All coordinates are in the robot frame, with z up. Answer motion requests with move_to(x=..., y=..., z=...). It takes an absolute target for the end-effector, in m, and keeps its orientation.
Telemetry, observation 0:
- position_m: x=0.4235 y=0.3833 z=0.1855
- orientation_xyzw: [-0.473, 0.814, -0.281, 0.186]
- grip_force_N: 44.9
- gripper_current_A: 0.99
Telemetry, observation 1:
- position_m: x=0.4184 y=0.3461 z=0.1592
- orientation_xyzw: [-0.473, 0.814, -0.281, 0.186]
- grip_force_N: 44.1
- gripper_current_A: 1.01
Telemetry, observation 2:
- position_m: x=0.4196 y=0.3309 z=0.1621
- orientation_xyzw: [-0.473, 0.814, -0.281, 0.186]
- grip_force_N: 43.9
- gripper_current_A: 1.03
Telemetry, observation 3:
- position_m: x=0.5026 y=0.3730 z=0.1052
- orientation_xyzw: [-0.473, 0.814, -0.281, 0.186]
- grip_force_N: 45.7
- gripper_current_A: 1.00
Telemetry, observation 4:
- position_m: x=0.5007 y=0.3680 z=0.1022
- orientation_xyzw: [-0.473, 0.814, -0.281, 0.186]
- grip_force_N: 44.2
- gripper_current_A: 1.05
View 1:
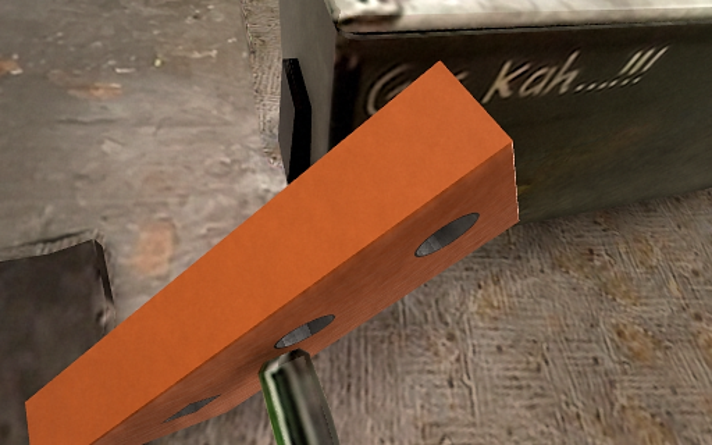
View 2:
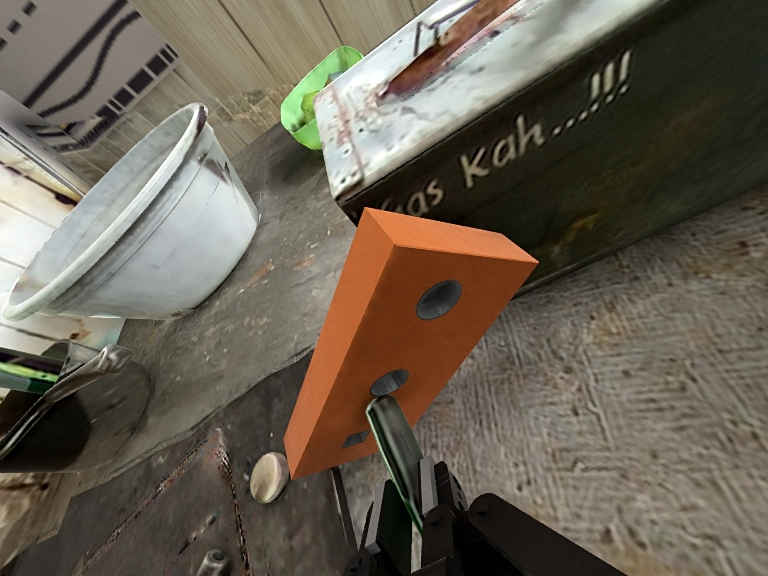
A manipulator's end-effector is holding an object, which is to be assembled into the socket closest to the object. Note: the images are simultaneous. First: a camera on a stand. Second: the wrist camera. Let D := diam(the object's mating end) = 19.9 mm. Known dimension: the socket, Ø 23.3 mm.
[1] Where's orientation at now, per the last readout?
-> [-0.473, 0.814, -0.281, 0.186]
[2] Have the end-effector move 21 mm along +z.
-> move_to(x=0.5007, y=0.3680, z=0.1232)
